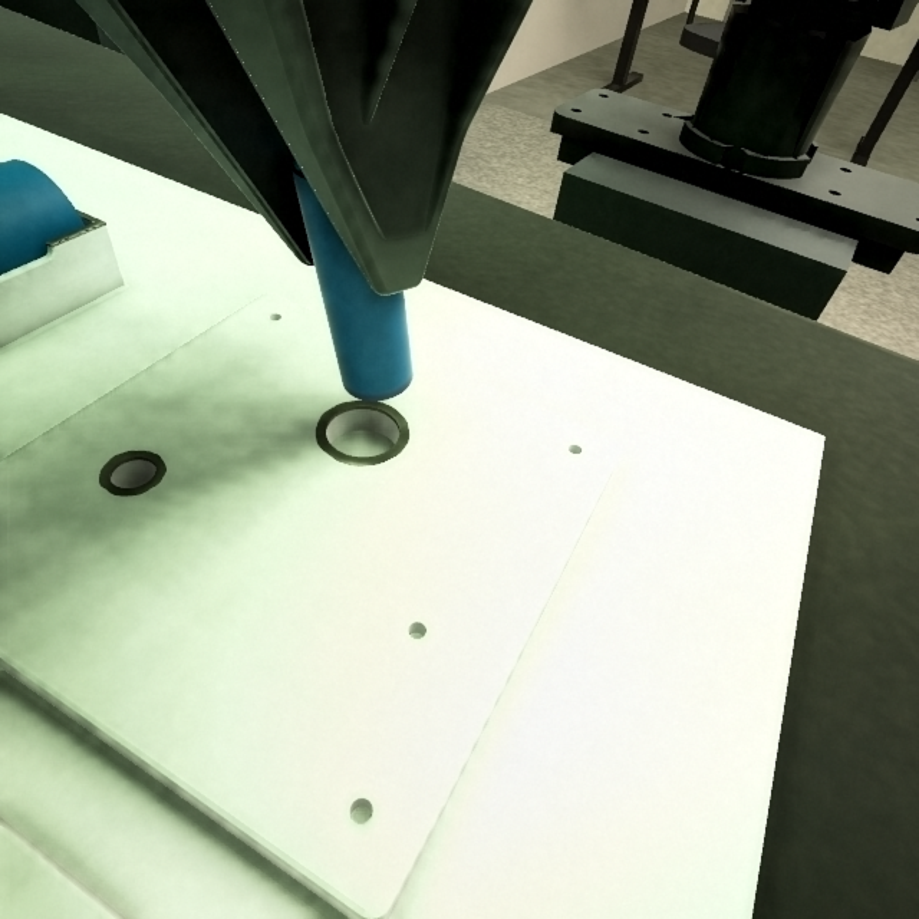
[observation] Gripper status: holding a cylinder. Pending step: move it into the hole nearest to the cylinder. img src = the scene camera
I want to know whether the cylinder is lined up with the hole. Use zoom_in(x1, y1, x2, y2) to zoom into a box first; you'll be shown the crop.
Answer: zoom_in(240, 160, 550, 470)
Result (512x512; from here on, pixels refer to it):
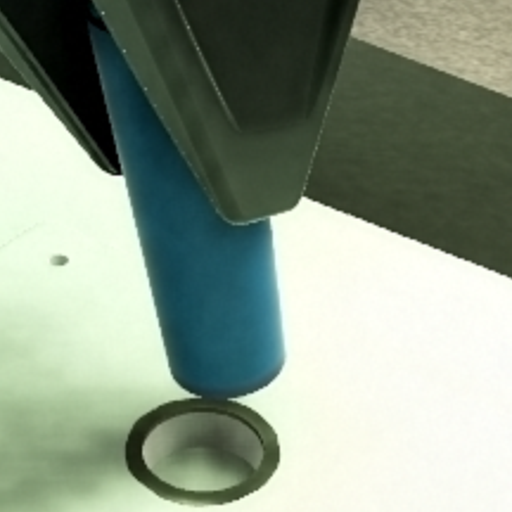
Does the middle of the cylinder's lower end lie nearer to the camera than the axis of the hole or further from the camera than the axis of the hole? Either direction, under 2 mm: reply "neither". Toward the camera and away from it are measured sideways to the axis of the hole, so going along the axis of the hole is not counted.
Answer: further
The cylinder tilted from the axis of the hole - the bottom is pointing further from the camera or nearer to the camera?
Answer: further
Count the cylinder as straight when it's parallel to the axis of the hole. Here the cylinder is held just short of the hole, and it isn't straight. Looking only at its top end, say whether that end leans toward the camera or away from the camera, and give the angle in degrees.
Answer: Toward the camera, 3°
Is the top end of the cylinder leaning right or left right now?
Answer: Left
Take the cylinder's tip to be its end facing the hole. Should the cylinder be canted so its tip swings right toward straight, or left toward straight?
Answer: Left
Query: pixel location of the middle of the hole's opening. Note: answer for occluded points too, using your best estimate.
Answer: [203, 447]
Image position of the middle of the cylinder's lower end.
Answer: [228, 360]
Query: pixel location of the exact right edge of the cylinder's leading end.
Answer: [287, 356]
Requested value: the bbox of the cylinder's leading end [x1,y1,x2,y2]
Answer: [169, 322, 286, 401]
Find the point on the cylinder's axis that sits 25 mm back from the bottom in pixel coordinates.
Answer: [200, 202]
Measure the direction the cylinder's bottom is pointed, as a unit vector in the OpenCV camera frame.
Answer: [0.03, 0.64, 0.76]
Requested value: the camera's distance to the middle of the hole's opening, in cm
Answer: 14.7 cm
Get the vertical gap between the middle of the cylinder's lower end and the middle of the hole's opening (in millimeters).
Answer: 12.5 mm
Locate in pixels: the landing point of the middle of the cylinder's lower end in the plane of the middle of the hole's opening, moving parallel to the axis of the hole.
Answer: [226, 427]
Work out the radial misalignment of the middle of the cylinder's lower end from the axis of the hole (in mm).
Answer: 5.4 mm
